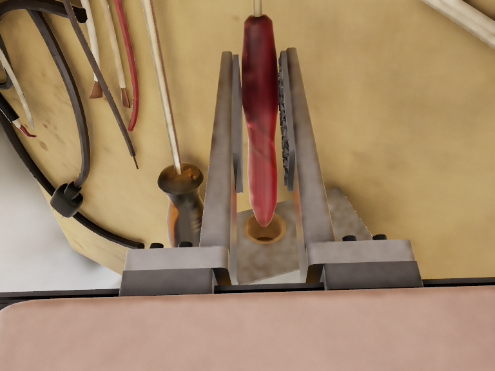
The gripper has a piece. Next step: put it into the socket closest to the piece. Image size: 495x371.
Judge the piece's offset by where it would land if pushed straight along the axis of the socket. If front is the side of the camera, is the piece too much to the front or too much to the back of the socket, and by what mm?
Too much to the front, 2.2 mm.

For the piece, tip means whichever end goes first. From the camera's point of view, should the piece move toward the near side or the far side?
Toward the far side.

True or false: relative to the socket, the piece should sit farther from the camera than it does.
True

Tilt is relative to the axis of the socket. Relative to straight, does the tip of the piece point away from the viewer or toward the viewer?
toward

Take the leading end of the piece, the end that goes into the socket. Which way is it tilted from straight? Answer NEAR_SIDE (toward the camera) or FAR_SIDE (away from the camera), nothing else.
NEAR_SIDE

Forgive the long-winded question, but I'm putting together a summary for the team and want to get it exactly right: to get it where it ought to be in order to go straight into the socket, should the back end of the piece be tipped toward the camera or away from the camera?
Toward
